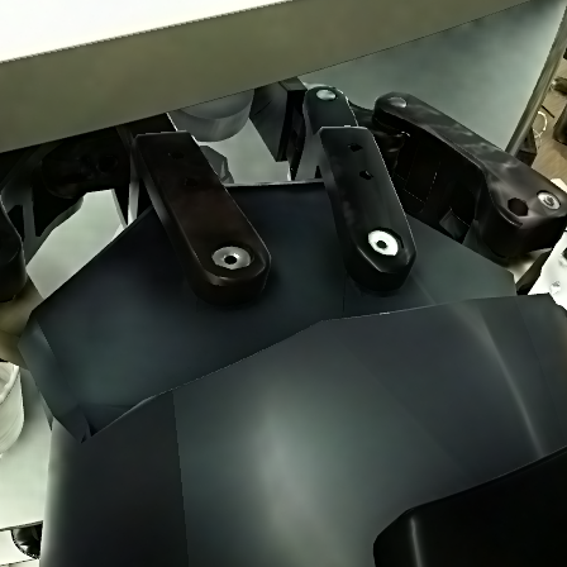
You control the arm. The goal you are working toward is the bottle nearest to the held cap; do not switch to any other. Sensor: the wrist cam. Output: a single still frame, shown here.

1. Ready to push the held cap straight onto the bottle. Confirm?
No. Tilt the held cap's back end 3° left and 10° farther from the camera, pivoting on its lower end. Move the held cap 0.0045 m closer to the camera. Then slide it straight on.
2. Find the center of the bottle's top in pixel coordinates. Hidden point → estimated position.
(196, 167)
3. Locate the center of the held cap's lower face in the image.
(204, 106)
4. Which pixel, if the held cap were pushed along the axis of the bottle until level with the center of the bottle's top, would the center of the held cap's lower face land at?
(199, 158)
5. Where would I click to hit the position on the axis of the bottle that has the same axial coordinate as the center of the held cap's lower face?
(201, 115)
